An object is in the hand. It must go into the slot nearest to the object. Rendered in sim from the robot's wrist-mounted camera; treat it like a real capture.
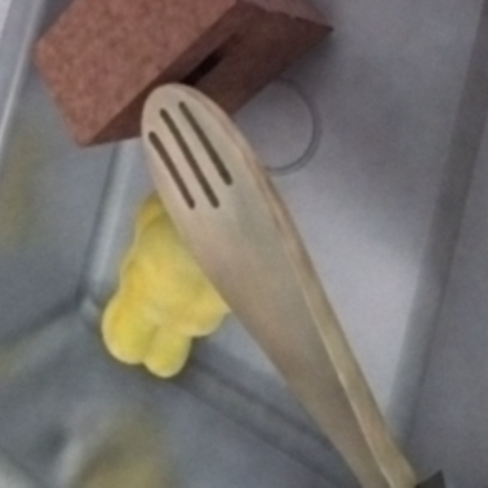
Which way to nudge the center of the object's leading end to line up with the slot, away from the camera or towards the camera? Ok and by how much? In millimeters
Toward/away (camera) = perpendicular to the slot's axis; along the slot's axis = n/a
Away, 13.7 mm
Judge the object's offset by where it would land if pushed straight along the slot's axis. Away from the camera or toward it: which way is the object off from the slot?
toward
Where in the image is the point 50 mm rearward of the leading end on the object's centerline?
(264, 275)
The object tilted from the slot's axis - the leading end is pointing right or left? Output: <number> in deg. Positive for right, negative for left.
0
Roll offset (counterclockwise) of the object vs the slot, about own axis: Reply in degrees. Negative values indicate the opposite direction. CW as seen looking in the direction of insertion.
15
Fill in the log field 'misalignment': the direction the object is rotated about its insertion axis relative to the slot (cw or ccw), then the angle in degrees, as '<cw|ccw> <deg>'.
ccw 15
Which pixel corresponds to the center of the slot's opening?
(197, 74)
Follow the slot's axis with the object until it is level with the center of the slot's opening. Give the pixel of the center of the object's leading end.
(149, 85)
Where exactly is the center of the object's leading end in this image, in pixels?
(153, 91)
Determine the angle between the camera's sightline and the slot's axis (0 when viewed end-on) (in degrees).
72°
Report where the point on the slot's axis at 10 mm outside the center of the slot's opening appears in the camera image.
(216, 102)
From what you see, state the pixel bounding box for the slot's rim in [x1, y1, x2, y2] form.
[147, 33, 245, 112]
